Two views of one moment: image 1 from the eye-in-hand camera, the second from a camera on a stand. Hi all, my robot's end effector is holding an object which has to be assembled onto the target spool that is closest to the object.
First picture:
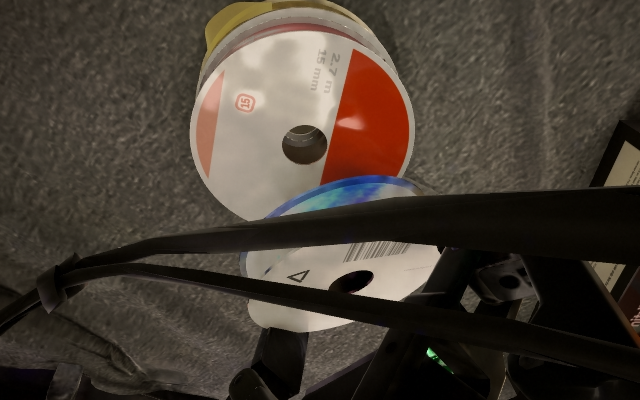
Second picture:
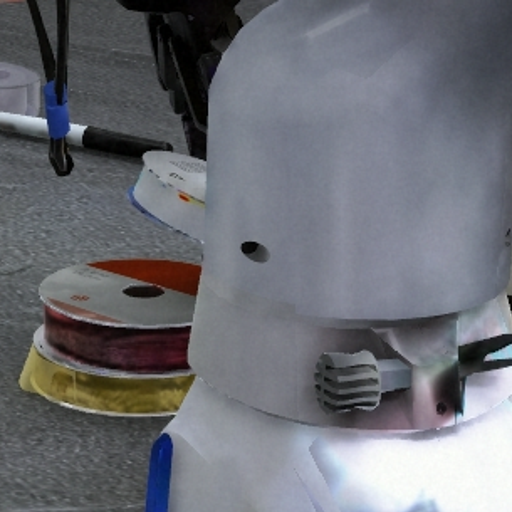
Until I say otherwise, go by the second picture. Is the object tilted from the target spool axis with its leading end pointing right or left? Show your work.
Leading end at x=208, y=225
10 mm back along its center line: x=216, y=206
If it were straight, that would be at x=208, y=205
The difference has a component of 7.6 px right
At about 2.14 px/mm, that's 7.6 / 2.14 = 3.6 mm
Its rear end leans asin(3.6 / 10) = 21° that way, so its leading end points left
Answer: left

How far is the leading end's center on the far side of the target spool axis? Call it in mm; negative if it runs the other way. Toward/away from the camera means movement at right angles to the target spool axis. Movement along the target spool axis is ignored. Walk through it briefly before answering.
The second picture: leading end at x=208, y=225, target spool at x=143, y=290
The first picture: leading end at x=336, y=242, target spool at x=304, y=146
Let g be the gap along the axis, d the offset away from the second picture's camera, and s the offset to the right in the second picture
s ≈ 29.7 mm
In the second picture it looks 30.8 mm out along the axis: 0.95 g + 0.32 d = 30.8
In the first picture it looks 7.6 mm across the axis (right is positive): 0.93 d + 0.36 s = 7.6
Solving: g = 33.5 mm, d = -3.3 mm
Answer: -3.3

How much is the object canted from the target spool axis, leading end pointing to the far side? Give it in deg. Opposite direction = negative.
-4
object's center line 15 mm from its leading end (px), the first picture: x=348, y=273
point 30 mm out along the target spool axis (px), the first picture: x=309, y=183
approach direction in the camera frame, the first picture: [-0.10, -0.57, 0.82]
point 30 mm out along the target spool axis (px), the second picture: x=144, y=229
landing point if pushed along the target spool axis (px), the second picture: x=206, y=293
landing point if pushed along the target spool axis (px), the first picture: x=327, y=197
